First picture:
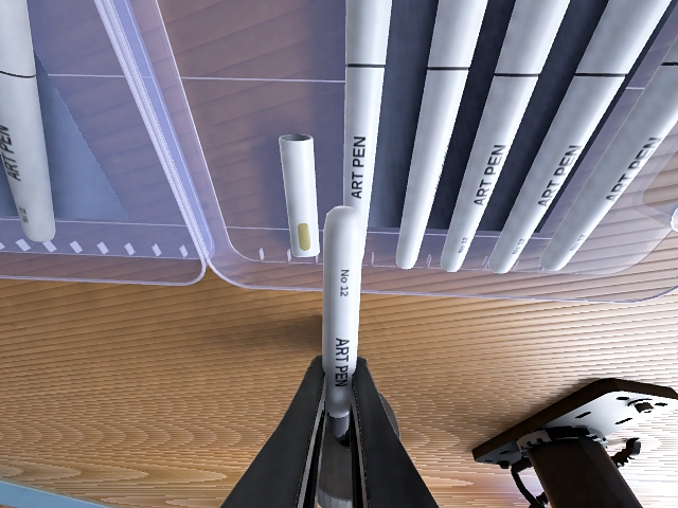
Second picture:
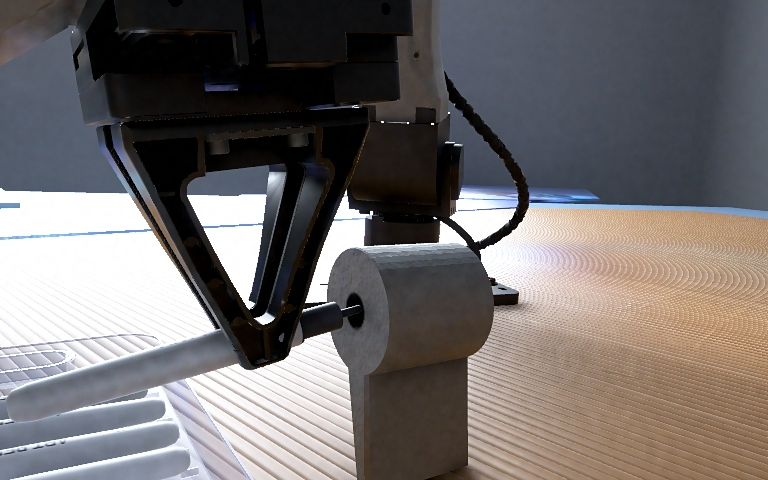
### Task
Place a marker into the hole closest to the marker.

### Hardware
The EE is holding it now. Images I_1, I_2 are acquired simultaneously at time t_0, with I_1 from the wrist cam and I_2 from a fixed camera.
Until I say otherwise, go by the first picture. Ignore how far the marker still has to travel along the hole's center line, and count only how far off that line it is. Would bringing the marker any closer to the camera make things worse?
Yes
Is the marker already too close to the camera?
Yes
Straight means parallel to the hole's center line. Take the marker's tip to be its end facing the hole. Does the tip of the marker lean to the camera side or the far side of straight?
It leans to the camera side, by 9°.
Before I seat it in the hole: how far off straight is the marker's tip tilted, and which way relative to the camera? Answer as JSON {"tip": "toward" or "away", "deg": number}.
{"tip": "toward", "deg": 9}
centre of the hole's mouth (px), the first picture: [349, 429]
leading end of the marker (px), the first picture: [337, 435]
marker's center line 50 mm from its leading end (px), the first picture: [340, 356]
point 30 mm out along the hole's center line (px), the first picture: [352, 400]
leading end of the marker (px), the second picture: [361, 308]
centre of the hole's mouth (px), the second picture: [354, 311]
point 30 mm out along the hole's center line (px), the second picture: [273, 320]
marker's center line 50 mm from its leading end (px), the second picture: [215, 350]
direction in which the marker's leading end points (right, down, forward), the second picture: [0.84, -0.19, 0.50]
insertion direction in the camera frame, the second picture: [0.84, -0.03, 0.54]
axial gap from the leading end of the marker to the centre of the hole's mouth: 1 mm
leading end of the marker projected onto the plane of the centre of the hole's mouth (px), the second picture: [362, 308]
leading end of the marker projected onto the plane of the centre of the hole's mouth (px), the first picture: [337, 435]
